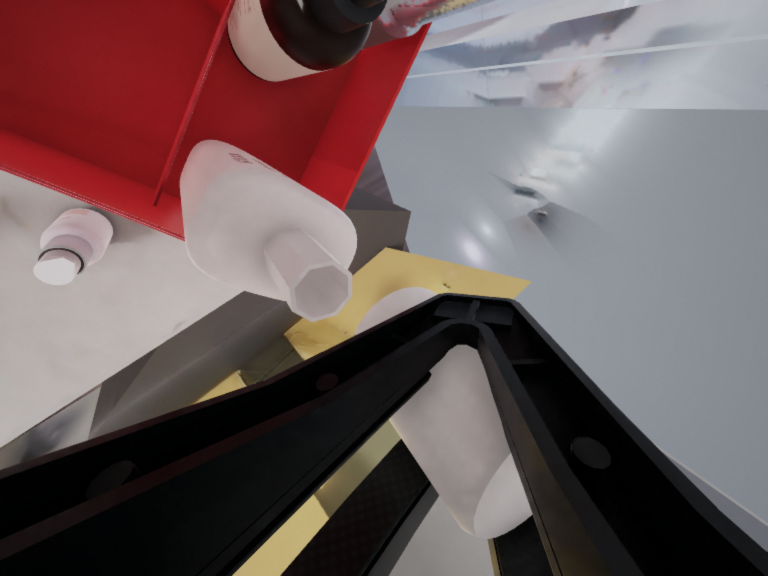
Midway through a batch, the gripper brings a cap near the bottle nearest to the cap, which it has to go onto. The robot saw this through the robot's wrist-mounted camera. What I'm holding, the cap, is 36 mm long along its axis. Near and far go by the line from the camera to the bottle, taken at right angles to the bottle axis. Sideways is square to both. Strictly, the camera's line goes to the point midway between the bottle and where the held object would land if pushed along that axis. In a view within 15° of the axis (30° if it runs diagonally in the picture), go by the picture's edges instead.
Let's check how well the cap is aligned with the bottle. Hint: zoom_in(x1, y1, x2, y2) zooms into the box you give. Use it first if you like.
zoom_in(220, 200, 530, 510)
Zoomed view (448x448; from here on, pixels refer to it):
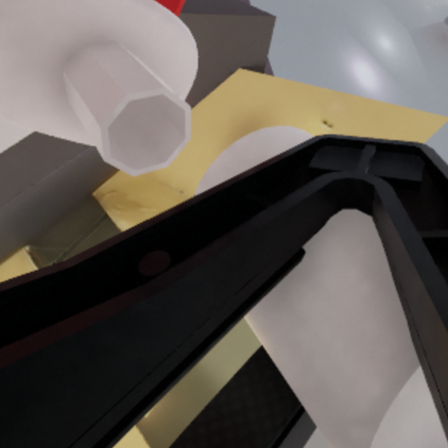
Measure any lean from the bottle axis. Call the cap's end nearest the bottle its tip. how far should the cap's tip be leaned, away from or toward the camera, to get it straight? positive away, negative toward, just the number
-7.4°
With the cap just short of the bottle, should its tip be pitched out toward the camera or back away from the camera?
Out toward the camera
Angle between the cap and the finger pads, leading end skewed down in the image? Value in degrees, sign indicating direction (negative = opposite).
0.3
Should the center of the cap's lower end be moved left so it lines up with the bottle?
Yes
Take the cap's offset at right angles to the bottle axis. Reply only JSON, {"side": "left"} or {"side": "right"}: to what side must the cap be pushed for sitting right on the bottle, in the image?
{"side": "left"}
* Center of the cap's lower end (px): [264, 200]
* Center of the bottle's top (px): [149, 133]
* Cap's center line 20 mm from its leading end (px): [346, 281]
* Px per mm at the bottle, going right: 4.9
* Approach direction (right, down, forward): [-0.52, -0.45, 0.73]
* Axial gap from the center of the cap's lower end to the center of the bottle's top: 30.8 mm
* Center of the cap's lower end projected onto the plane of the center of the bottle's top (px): [183, 118]
